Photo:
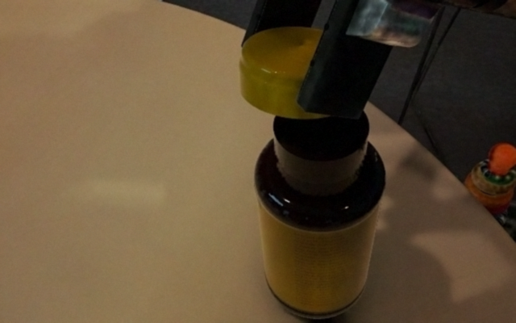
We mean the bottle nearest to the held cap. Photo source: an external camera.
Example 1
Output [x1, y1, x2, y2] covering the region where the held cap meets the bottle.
[190, 0, 420, 230]
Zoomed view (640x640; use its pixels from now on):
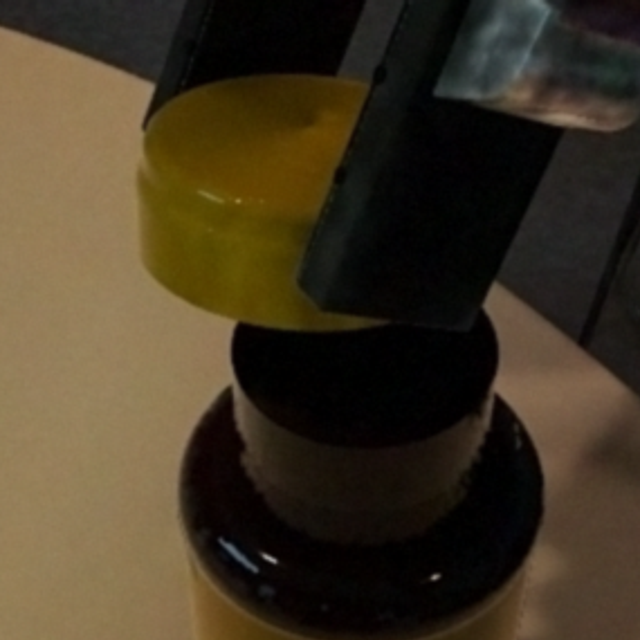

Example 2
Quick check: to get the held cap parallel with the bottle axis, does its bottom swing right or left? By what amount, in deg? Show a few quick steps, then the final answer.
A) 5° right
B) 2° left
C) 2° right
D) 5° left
Bottom at (297, 244)
10 mm back along its center line: (304, 170)
If it were straight, that would be at (296, 180)
The difference has a component of 7.8 px right
At about 8.43 px/mm, that's 7.8 / 8.43 = 0.9 mm
Its top leans asin(0.9 / 10) = 5° that way, so its bottom points left
So: A

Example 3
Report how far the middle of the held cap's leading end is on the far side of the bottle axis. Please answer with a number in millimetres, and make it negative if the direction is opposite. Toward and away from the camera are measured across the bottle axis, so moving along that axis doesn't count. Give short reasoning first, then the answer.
Bottom at (297, 244), bottle at (364, 346)
Gap along the axis ≈ 7.9 mm
Pushed straight on, it lands at (298, 291)
Its miss has a component of 55.1 px farther from the camera
Scale that way ≈ 5.63 px/mm
Offset = 55.1 / 5.63 = 9.8 mm
So: 9.8

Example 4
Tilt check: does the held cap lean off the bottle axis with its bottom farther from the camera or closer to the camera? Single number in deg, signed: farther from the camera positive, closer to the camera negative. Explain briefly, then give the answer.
Bottom at (297, 244)
10 mm back along its center line: (304, 170)
If it were straight, that would be at (296, 180)
The difference has a component of 12.2 px farther from the camera
At about 5.41 px/mm, that's 12.2 / 5.41 = 2.3 mm
Its top leans asin(2.3 / 10) = 13° that way, so its bottom points closer to the camera
So: -13
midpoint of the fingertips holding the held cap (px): (289, 232)
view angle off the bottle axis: 44°
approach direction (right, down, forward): [0.07, 0.65, 0.76]
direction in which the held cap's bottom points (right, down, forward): [-0.04, 0.80, 0.60]
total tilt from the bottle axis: 14°
